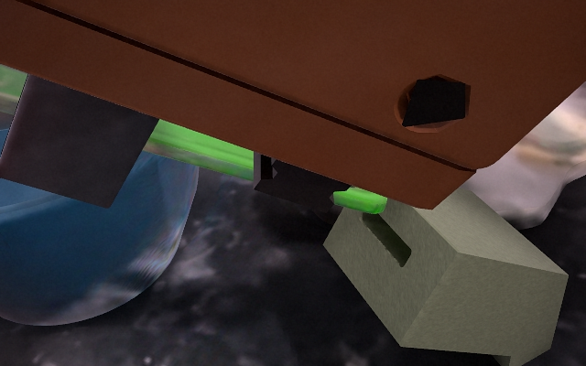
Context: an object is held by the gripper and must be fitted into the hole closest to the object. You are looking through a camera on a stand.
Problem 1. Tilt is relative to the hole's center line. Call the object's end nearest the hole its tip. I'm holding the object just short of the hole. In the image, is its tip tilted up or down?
Down
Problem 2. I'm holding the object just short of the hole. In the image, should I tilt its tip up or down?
Up
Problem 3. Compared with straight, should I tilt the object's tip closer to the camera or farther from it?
Farther from the camera.
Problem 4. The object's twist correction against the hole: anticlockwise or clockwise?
The twist correction is clockwise.
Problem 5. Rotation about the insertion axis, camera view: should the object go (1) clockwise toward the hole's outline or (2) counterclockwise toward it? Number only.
1
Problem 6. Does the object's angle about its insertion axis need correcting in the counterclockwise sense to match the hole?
No.
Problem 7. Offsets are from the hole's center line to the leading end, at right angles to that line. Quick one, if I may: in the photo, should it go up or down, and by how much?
Down, 8.7 mm
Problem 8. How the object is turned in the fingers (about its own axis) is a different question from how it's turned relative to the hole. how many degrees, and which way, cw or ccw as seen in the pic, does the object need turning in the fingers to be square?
26° cw
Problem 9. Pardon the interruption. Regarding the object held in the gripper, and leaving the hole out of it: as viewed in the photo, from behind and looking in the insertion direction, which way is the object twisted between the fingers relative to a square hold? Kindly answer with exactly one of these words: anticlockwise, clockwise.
anticlockwise
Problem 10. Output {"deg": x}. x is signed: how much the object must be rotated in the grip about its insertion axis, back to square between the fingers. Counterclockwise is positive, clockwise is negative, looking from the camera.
{"deg": -26}
